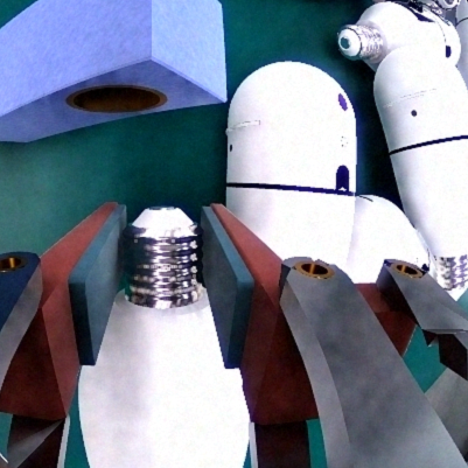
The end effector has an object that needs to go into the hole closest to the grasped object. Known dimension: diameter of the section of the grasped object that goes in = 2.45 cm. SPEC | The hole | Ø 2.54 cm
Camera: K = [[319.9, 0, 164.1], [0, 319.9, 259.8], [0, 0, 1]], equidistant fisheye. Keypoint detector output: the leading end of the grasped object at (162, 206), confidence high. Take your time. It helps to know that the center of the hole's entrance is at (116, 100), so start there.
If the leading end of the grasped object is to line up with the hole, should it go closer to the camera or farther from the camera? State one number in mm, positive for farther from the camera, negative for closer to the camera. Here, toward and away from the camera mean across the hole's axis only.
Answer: -3
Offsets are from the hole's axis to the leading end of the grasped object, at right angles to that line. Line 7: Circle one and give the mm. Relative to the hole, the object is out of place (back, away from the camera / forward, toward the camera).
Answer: Back, away from the camera, 3 mm
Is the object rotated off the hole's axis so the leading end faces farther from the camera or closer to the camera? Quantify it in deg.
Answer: closer, 2°
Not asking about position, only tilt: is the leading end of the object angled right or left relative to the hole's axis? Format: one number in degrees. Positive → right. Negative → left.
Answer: 0
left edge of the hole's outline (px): (73, 103)
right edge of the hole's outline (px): (160, 100)
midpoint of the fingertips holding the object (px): (163, 233)
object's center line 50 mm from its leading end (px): (164, 355)
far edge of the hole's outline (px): (119, 111)
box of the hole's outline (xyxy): [73, 87, 159, 111]
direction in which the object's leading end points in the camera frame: [-0.01, -0.97, -0.24]
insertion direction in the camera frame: [-0.01, -0.98, -0.21]
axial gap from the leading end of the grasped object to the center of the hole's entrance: 32 mm
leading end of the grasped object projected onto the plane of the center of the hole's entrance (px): (161, 102)
